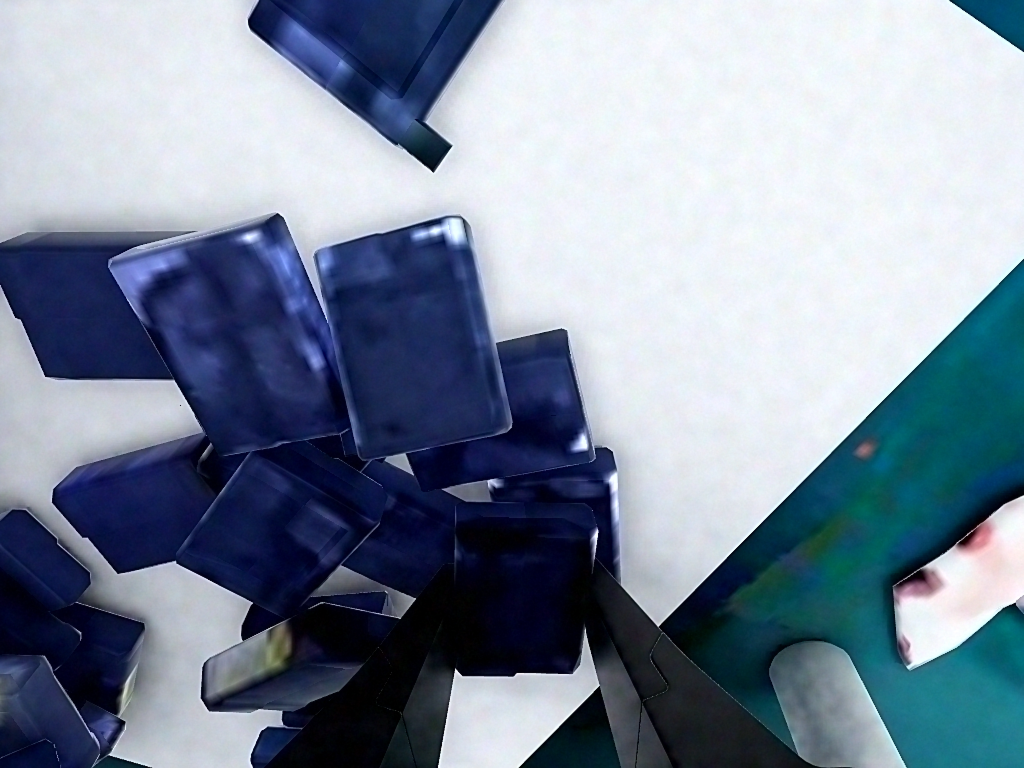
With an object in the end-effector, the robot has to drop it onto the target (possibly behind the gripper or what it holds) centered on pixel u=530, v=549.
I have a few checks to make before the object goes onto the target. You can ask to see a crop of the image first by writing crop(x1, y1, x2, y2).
crop(390, 440, 620, 670)
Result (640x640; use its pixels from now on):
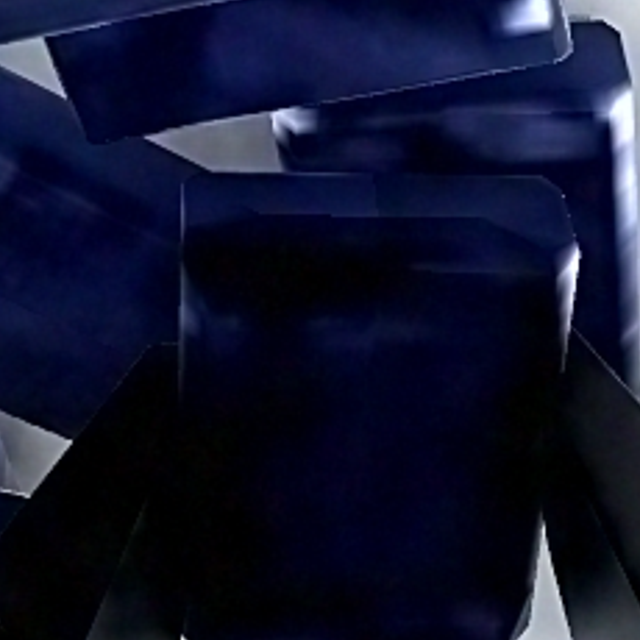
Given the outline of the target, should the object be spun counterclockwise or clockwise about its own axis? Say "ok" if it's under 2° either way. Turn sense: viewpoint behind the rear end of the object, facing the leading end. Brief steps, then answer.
Across its leading end, its midline runs from (179, 367) to (528, 368)
Matched to the target, that would run from (181, 389) to (528, 346)
So it's rolled about 9° clockwise
Answer: counterclockwise
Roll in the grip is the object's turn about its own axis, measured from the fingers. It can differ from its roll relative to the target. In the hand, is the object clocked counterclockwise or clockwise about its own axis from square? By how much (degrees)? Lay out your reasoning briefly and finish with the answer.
Across its leading end, its midline runs from (179, 367) to (528, 368)
Square in the fingers, that would run from (180, 382) to (529, 353)
So it's rolled about 6° clockwise
Answer: clockwise, 6°
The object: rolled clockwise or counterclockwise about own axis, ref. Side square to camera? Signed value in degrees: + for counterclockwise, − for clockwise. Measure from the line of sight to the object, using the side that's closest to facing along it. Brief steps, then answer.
Across its leading end, its midline runs from (179, 367) to (528, 368)
Square to the camera, that would run from (180, 383) to (529, 352)
So it's rolled about 7° clockwise
Answer: -7
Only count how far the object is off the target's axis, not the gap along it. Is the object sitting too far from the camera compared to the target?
Yes
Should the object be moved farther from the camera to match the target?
No
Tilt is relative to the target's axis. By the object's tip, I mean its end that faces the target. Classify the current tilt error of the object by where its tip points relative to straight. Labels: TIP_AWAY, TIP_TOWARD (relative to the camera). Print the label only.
TIP_AWAY
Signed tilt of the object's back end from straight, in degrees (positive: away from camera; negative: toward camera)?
-5°
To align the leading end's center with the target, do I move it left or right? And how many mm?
right, 3.3 mm
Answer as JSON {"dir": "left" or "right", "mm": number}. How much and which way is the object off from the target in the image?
{"dir": "left", "mm": 3.3}
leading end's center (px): (355, 367)
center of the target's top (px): (391, 305)
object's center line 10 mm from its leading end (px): (361, 446)
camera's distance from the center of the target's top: 16.6 cm
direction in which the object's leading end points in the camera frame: [-0.05, -0.41, 0.91]
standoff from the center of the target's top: 6.3 mm
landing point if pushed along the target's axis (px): (357, 318)
